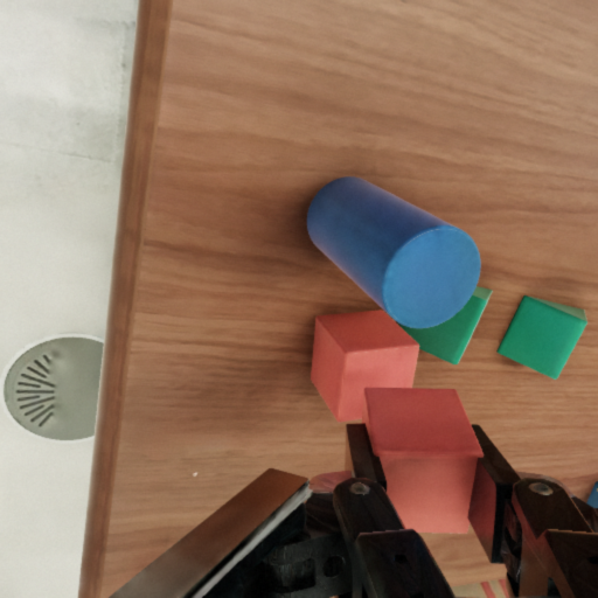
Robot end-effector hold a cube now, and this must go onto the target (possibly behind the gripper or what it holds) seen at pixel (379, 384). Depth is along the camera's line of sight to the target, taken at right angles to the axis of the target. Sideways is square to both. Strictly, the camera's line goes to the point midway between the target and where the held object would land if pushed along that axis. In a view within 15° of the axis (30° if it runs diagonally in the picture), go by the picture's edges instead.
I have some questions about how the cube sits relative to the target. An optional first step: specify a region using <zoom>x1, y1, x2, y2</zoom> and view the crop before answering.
<zoom>270, 270, 540, 540</zoom>
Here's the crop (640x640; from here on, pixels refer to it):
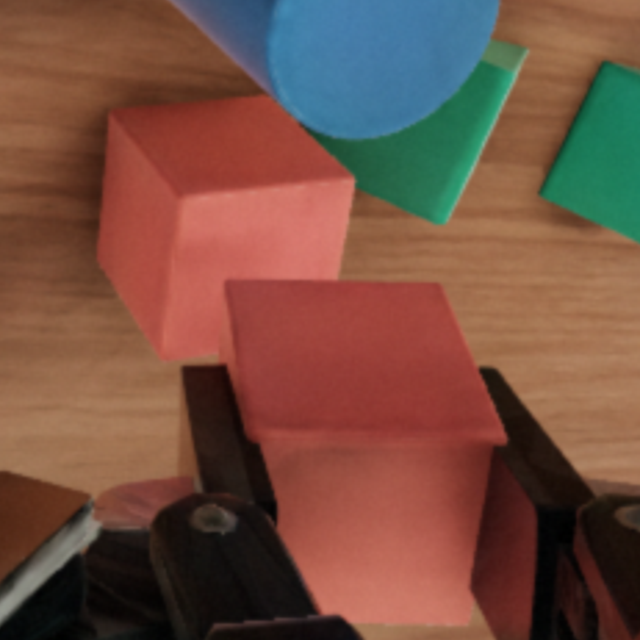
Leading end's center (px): [322, 368]
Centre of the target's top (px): [259, 272]
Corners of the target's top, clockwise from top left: [179, 196], [359, 176], [330, 339], [160, 366]
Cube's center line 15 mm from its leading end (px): [341, 445]
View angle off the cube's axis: 40°
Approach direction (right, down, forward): [-0.32, -0.41, 0.86]
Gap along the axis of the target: 23 mm
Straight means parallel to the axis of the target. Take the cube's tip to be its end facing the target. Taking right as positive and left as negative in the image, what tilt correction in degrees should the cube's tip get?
-16°
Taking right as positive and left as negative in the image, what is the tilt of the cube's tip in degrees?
16°
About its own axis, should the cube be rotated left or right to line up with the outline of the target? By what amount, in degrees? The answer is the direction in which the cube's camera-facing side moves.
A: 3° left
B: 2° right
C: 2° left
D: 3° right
D
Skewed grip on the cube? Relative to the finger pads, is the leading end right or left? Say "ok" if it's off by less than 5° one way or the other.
ok
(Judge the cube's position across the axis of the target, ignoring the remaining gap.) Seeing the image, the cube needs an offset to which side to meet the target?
The right
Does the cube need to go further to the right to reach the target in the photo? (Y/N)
Y
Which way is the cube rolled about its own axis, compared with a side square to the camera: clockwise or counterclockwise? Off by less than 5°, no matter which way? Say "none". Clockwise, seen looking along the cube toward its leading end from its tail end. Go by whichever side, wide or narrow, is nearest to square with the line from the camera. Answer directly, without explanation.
Clockwise
